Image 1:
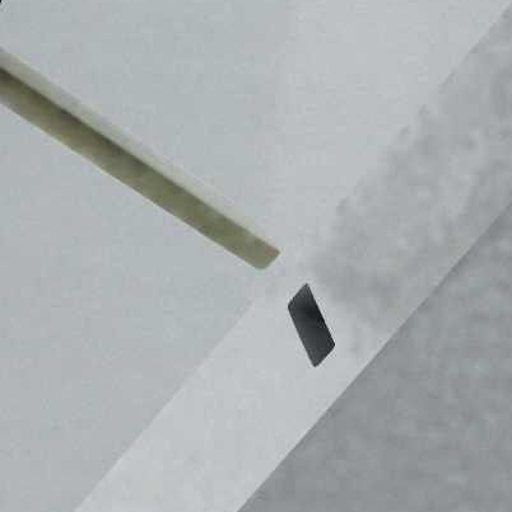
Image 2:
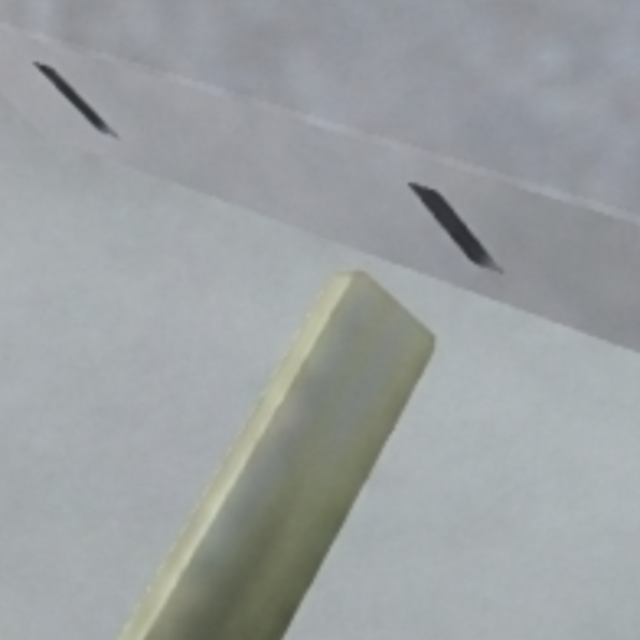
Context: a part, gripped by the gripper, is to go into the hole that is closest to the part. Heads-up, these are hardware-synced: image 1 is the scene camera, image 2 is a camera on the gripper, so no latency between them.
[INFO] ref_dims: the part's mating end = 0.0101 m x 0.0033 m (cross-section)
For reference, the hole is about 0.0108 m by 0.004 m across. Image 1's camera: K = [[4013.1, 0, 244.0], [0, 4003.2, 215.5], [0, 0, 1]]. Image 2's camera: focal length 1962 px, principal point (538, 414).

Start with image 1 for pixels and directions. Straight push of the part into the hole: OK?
No. Swing the part's rear end 9° toward the bottom of the picture and 5° further from the camera, pivoting on its leading end. Twist it 11° clockwise, as seen from its rear end. Move the part 6 mm toward the bottom of the picture and 2 mm nearer to the camera. Then push it straight in.
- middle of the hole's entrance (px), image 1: (310, 325)
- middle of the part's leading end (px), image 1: (255, 242)
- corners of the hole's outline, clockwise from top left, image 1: (306, 281), (335, 345), (314, 370), (285, 305)
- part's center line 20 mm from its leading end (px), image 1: (136, 164)
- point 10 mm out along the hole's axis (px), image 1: (242, 299)
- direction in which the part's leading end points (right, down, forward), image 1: [0.64, 0.42, 0.64]
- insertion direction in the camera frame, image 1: [0.75, 0.30, 0.58]
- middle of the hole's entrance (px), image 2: (455, 228)
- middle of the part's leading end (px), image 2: (388, 304)
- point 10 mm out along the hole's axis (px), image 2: (381, 328)
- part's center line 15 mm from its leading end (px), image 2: (292, 476)
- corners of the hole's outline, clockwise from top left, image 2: (404, 180), (438, 191), (505, 274), (471, 263)
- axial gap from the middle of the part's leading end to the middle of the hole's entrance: 10 mm
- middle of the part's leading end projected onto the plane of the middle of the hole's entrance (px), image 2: (463, 202)
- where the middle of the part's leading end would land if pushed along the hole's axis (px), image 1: (321, 268)

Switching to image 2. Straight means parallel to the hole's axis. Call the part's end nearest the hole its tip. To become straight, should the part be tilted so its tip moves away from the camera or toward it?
It should be tilted so its tip moves toward the camera.

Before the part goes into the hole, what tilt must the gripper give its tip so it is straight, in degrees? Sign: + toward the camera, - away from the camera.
+8°

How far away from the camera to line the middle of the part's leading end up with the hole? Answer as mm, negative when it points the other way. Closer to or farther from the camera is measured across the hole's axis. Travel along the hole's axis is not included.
+7

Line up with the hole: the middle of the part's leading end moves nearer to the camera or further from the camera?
further
